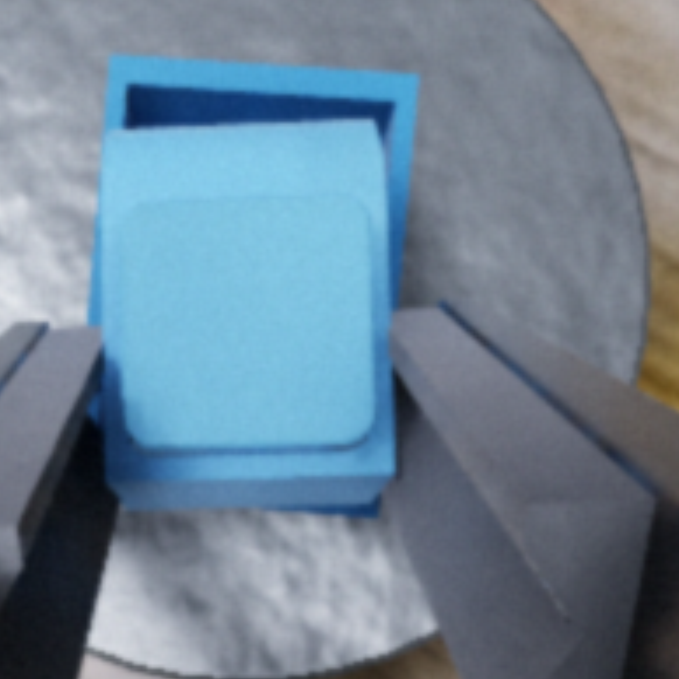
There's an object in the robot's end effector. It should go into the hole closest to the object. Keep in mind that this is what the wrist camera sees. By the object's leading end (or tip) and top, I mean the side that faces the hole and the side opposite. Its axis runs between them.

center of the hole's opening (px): (243, 285)
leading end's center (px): (243, 326)
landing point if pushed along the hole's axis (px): (243, 342)
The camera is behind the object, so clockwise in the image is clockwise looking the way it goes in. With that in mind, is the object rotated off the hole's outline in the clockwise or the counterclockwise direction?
It's rotated off in the counterclockwise direction.
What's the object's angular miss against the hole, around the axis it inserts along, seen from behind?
6 degrees counterclockwise
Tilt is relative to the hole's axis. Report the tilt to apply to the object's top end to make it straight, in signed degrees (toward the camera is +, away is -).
+3°
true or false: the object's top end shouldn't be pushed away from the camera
true
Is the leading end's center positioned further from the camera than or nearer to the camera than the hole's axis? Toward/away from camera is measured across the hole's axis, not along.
nearer
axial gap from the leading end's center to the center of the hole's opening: 7.4 mm
